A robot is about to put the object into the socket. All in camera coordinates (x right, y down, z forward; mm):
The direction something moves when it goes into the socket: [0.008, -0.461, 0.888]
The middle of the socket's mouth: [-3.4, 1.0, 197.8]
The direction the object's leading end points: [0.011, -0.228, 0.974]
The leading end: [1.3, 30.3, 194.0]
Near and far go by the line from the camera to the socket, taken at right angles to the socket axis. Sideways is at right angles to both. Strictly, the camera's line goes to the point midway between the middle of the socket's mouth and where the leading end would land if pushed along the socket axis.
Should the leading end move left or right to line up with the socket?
Left
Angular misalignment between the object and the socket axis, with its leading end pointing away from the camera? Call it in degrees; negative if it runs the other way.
14
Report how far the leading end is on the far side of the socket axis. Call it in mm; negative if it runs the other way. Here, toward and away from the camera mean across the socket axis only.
24.2
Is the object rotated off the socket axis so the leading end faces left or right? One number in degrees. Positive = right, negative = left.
0
